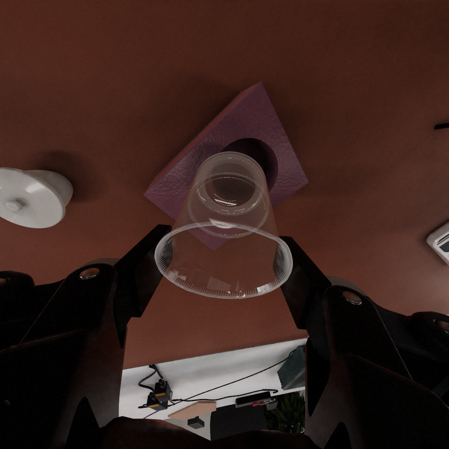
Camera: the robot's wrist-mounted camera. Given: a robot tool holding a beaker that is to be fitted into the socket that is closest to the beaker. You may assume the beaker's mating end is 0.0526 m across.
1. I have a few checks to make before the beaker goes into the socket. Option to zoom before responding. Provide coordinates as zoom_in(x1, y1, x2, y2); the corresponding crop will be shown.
zoom_in(170, 80, 380, 290)
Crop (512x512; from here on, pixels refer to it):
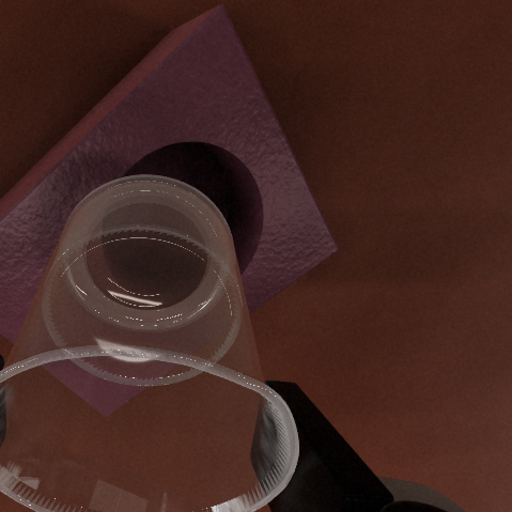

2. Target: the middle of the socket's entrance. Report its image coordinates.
(184, 234)

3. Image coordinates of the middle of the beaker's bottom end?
(146, 259)

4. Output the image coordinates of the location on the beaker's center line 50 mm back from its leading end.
(135, 378)

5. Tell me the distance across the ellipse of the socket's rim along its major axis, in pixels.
174 px

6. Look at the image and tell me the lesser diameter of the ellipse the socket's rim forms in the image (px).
154 px

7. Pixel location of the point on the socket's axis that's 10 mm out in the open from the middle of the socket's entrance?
(192, 244)

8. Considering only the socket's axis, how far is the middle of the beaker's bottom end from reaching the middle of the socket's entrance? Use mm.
8 mm

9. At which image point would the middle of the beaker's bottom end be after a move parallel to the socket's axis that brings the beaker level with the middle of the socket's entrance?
(142, 250)

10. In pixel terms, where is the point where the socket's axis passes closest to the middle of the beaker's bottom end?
(190, 242)

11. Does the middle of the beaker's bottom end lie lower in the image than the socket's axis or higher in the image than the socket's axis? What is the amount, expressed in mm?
lower, 5 mm

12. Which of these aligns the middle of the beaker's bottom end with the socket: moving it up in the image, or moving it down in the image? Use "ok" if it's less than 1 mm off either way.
up

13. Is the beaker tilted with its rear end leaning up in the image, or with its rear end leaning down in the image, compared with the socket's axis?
down

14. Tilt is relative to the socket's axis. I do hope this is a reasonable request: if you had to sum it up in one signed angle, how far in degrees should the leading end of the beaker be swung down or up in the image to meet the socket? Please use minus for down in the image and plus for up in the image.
-10°

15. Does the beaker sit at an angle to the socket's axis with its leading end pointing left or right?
right

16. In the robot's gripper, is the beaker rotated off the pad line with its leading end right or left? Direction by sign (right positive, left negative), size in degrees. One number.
1
